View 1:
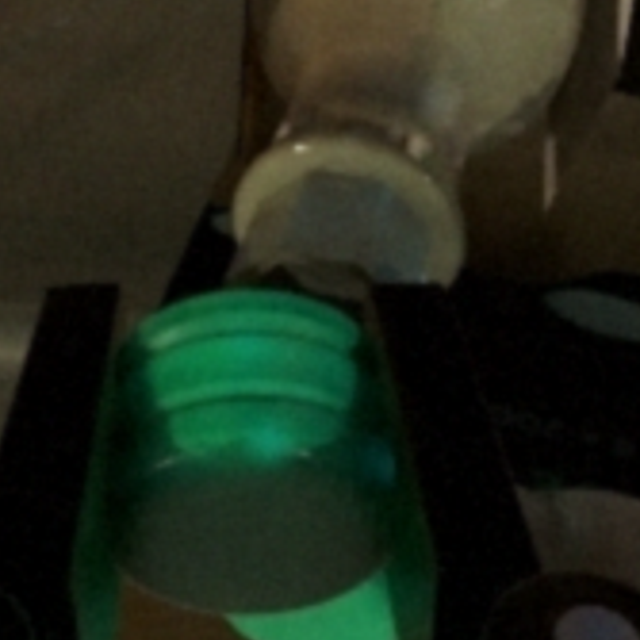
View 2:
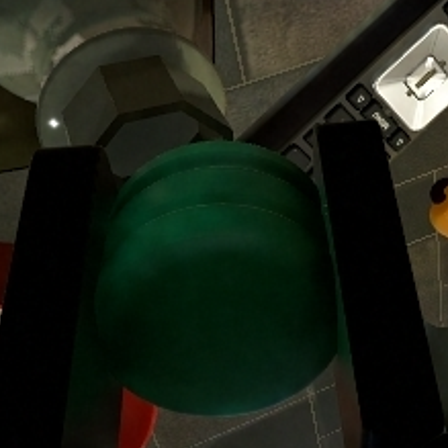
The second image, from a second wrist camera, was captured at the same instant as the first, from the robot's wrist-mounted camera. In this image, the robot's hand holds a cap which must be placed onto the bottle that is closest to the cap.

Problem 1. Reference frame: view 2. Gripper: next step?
Swing the cap's rear end 15 degrees right and 6 degrees away from the camera, pivoting on its leading end. Move the cap 3.4 mm left and 3.3 mm toward the camera. Then guide it straight on.
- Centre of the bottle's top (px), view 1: (315, 327)
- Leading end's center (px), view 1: (247, 382)
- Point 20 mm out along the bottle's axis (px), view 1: (264, 486)
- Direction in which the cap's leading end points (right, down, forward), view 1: [0.01, -0.64, 0.77]
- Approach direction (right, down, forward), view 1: [0.28, -0.59, 0.75]
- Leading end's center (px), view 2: (220, 232)
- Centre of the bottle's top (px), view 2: (161, 174)
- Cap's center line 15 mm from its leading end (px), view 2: (222, 323)
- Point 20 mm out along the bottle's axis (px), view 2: (206, 275)
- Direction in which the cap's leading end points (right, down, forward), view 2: [-0.10, -0.50, 0.86]
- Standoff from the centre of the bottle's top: 10.9 mm
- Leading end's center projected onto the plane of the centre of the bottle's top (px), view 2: (195, 182)
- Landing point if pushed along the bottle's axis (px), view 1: (276, 302)
